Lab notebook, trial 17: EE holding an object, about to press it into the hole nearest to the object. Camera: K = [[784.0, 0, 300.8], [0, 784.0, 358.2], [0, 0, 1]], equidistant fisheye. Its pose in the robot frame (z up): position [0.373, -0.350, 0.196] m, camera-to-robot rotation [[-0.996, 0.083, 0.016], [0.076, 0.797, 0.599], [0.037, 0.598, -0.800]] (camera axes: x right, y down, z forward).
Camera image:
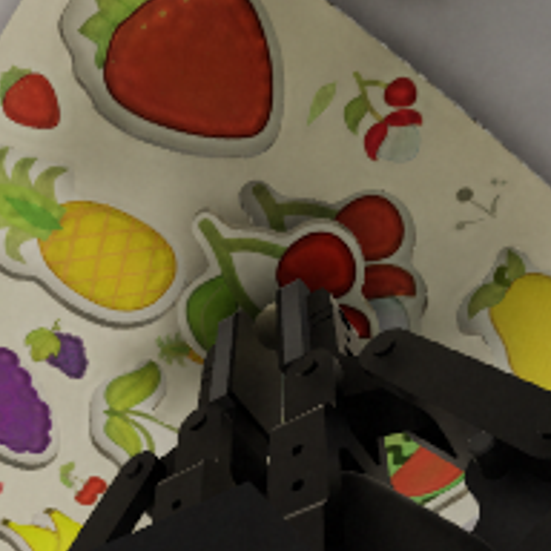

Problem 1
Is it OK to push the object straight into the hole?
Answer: No. Swing the object's rear end 2° right and 4° away from the camera, pivoting on its leading end. Shift the object 14.1 mm right and 5.8 mm toward the camera. Then slide it straight in.
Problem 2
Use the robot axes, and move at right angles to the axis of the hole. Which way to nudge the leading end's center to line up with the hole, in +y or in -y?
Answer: -y
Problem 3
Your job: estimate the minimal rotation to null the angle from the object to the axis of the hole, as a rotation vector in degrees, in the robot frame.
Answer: [-4, -2, 0]
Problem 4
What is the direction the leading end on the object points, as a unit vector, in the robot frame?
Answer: [-0.03, 0.06, -1.00]
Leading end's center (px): (279, 318)
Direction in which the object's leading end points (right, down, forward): [0.00, -0.55, 0.84]
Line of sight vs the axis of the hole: 32°
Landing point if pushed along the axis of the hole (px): (279, 311)
